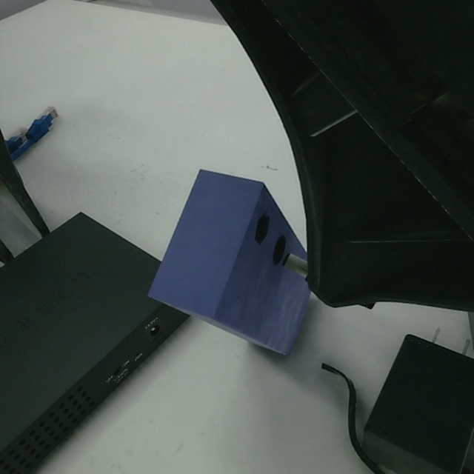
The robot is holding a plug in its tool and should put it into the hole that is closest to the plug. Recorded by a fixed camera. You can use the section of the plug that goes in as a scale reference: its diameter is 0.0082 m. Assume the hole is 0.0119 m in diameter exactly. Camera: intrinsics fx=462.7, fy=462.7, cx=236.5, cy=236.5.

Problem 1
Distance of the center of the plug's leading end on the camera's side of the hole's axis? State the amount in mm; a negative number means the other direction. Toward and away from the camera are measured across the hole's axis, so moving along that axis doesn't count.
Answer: 1.4

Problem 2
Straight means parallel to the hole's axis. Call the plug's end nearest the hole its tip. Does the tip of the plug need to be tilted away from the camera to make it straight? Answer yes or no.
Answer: yes

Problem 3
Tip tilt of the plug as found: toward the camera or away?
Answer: As found, the tip is tilted 14° toward the camera.
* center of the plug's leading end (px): (285, 258)
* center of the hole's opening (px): (279, 250)
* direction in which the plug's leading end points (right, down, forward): [-0.88, -0.45, 0.18]
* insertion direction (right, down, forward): [-0.88, -0.24, 0.41]
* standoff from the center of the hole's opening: 3.5 mm
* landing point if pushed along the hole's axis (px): (276, 256)
